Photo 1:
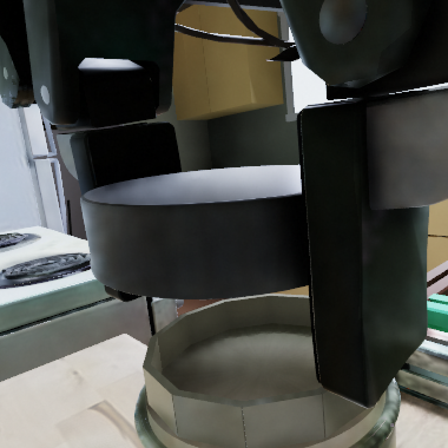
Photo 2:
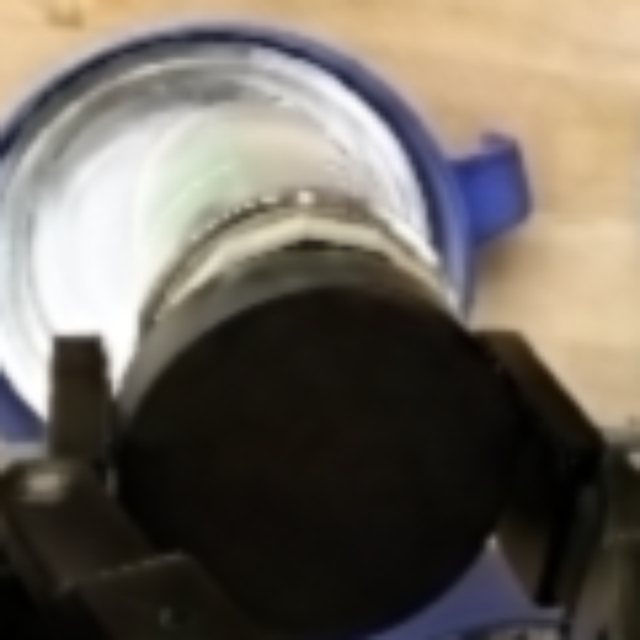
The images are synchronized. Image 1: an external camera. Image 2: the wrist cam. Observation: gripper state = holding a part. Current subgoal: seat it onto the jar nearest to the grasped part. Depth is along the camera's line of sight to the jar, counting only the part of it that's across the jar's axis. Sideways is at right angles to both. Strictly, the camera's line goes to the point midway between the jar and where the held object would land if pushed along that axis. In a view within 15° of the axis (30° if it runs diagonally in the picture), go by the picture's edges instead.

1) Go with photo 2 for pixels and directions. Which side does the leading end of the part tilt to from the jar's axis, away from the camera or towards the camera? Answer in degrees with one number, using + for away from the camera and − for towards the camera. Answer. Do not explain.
-2

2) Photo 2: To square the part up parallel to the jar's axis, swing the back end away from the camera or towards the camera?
Towards

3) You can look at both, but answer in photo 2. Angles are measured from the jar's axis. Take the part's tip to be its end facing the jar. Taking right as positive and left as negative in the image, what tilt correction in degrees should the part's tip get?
2°

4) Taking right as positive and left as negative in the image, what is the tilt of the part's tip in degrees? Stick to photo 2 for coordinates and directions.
-2°

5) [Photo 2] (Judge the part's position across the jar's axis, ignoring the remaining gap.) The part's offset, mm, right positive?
-3.7 mm

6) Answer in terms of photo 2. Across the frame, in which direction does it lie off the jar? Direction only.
left
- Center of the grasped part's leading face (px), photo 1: (233, 245)
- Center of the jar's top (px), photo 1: (259, 334)
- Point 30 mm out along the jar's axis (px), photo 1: (244, 176)
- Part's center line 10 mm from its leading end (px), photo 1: (229, 192)
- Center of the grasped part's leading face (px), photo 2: (303, 437)
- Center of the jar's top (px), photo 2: (312, 380)
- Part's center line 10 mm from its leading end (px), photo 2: (318, 472)
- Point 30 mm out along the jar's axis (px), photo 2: (348, 473)
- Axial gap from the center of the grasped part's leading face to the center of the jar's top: 17.4 mm
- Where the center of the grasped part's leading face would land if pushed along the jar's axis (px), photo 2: (286, 386)
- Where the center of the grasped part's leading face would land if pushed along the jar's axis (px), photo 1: (243, 331)

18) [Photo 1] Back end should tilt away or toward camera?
away
